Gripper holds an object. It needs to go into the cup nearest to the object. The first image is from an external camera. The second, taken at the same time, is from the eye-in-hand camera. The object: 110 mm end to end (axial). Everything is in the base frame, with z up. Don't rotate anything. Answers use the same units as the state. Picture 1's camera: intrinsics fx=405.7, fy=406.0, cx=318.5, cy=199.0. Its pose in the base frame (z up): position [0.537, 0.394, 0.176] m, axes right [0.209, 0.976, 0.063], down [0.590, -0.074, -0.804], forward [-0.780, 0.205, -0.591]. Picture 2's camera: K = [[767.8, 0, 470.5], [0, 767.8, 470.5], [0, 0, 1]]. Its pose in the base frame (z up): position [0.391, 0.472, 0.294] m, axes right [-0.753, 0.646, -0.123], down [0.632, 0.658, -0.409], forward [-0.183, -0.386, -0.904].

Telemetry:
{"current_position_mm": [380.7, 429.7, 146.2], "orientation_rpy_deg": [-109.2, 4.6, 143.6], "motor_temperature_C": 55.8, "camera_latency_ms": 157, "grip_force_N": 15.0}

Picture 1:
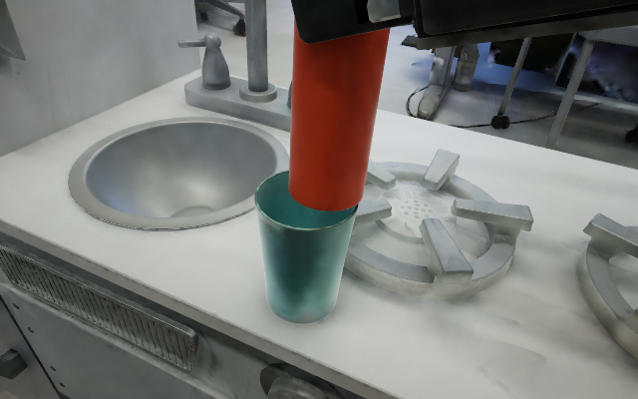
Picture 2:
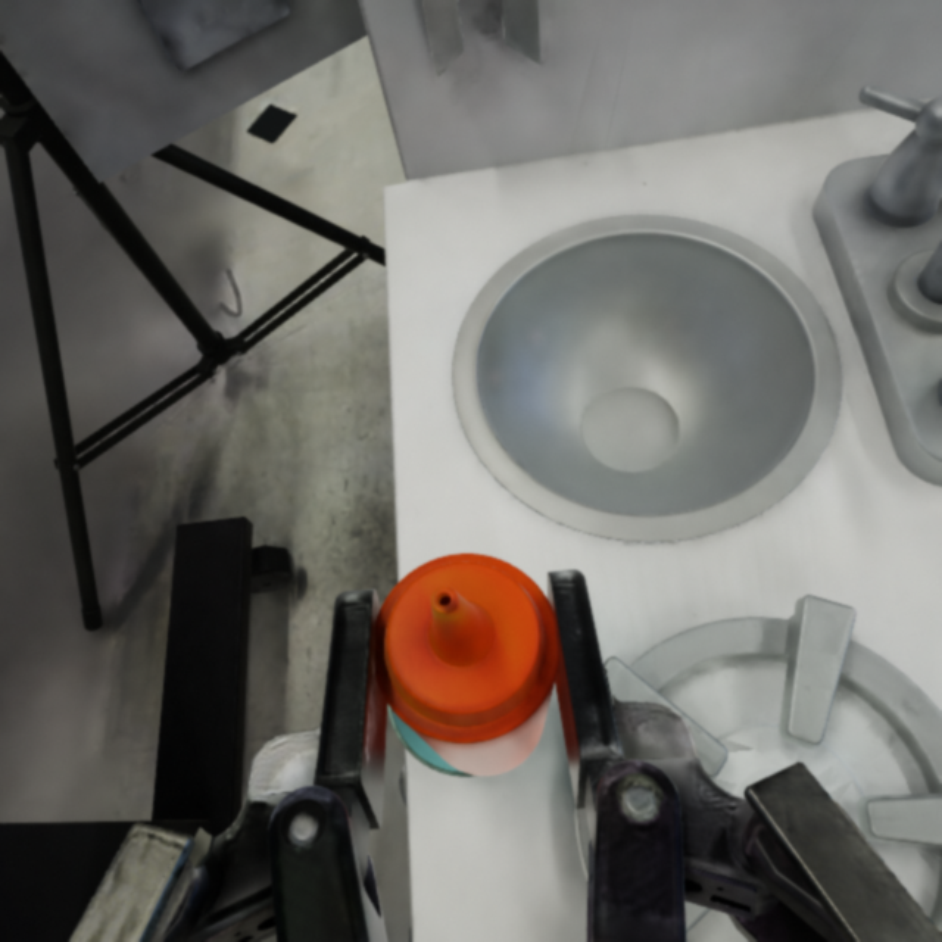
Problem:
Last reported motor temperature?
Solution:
55.8 C

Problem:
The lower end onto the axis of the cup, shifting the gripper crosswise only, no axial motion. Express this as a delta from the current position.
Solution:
[-0.2, -8.6, 0.0]
